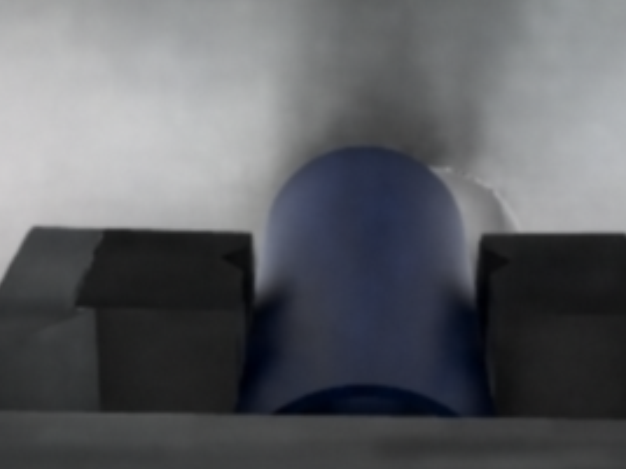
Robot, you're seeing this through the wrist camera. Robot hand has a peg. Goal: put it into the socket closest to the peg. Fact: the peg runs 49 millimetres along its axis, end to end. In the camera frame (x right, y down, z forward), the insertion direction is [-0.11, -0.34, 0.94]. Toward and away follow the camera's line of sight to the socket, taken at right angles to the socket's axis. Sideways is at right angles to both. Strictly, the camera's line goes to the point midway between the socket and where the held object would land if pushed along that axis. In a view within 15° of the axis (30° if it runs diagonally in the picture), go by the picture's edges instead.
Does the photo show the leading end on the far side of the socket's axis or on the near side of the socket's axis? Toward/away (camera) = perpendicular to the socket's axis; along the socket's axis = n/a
near side
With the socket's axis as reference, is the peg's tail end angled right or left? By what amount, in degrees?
7° left
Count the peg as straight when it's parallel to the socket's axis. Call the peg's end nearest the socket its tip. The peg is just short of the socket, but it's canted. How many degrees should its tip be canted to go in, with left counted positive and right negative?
+7°
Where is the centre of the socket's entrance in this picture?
(421, 267)
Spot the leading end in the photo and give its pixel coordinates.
(364, 241)
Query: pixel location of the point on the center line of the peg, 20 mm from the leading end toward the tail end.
(364, 331)
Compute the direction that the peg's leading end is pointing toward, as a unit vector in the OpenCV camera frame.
[0.02, -0.34, 0.94]
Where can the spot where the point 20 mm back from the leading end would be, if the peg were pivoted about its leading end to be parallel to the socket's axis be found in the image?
(402, 329)
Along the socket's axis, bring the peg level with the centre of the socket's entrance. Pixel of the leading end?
(358, 227)
